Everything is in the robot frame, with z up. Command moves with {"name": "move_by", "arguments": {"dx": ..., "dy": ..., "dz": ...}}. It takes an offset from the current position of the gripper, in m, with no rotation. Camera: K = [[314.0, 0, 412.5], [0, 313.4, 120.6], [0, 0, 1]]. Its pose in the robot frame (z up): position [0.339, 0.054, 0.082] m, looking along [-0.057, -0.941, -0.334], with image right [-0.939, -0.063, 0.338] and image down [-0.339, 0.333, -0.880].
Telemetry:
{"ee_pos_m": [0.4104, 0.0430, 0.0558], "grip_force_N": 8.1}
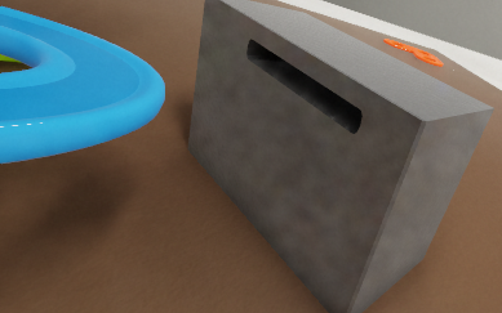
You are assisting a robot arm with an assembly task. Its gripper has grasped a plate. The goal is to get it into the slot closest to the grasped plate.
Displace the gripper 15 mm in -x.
{"name": "move_by", "arguments": {"dx": -0.0150, "dy": 0.0000, "dz": 0.0000}}
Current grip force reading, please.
8.1 N
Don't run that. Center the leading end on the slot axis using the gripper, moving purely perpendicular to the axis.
{"name": "move_by", "arguments": {"dx": -0.0003, "dy": 0.0002, "dz": -0.0003}}
